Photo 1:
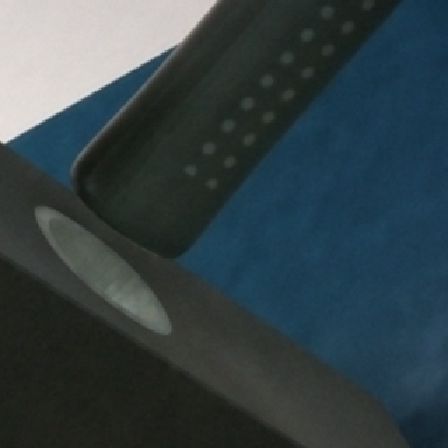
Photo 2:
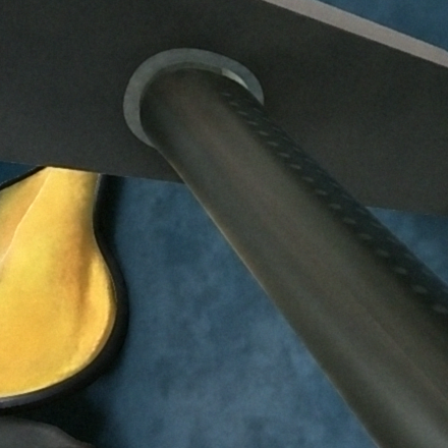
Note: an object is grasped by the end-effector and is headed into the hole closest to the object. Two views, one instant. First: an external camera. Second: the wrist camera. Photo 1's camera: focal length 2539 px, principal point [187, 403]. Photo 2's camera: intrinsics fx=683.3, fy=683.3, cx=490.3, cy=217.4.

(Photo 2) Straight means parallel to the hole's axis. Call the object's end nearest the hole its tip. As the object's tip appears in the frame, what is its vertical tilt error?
Tip tilted down
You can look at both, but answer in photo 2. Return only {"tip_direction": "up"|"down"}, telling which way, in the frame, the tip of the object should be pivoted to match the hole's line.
{"tip_direction": "up"}
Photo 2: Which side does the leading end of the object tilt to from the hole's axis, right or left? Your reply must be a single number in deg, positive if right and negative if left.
2
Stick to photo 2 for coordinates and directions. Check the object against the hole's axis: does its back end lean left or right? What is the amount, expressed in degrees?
2° left
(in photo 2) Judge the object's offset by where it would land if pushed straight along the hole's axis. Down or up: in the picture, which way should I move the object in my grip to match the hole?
down
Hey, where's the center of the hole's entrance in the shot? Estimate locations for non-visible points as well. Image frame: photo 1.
[104, 270]
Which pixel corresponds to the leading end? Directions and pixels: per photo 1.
[119, 219]
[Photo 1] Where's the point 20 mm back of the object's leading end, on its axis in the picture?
[201, 126]
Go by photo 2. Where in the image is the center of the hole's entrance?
[197, 105]
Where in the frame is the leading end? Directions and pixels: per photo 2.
[196, 110]
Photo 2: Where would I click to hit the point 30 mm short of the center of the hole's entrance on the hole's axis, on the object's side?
[255, 166]
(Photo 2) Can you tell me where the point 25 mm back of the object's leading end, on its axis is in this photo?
[240, 159]
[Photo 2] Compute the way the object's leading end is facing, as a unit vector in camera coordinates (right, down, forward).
[-0.60, -0.46, 0.65]
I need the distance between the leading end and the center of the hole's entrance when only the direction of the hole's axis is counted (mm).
8
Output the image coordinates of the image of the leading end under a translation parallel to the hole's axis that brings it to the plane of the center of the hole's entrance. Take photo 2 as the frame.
[183, 95]
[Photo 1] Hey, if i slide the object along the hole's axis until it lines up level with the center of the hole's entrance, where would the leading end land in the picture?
[85, 254]
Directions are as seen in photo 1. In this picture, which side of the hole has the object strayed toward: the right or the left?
It has strayed toward the left.
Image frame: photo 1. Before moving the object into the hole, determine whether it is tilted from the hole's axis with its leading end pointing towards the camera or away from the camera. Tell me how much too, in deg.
1° away
